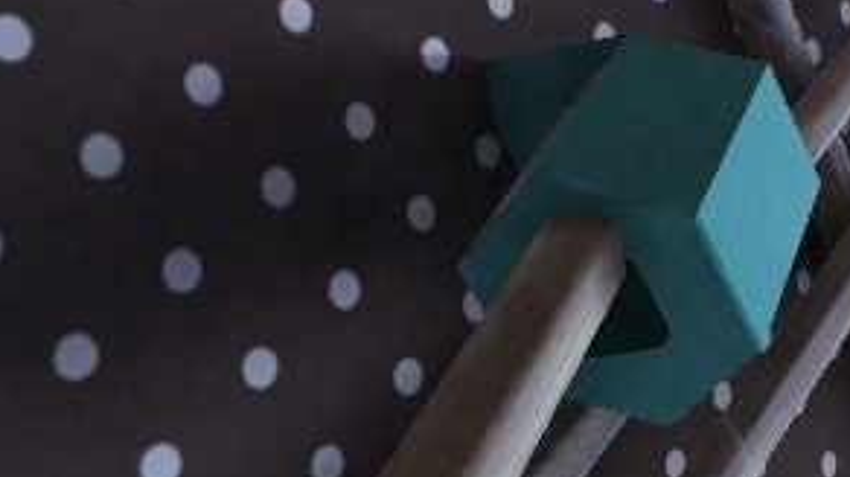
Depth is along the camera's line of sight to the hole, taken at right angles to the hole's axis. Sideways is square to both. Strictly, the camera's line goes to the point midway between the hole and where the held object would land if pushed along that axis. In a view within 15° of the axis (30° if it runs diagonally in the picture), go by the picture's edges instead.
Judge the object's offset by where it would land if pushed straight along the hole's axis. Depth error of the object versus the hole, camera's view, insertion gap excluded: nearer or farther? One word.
nearer
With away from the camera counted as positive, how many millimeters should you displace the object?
6 mm
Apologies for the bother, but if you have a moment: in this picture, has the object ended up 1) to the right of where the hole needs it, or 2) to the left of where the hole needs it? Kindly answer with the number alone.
2
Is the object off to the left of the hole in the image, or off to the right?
It's off to the left.
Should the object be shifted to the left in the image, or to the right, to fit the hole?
It should be shifted to the right.
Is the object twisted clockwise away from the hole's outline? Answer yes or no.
Yes
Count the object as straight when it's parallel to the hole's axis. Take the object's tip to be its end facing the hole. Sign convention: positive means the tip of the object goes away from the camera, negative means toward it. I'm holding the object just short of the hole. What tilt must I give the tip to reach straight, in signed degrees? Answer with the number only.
-4
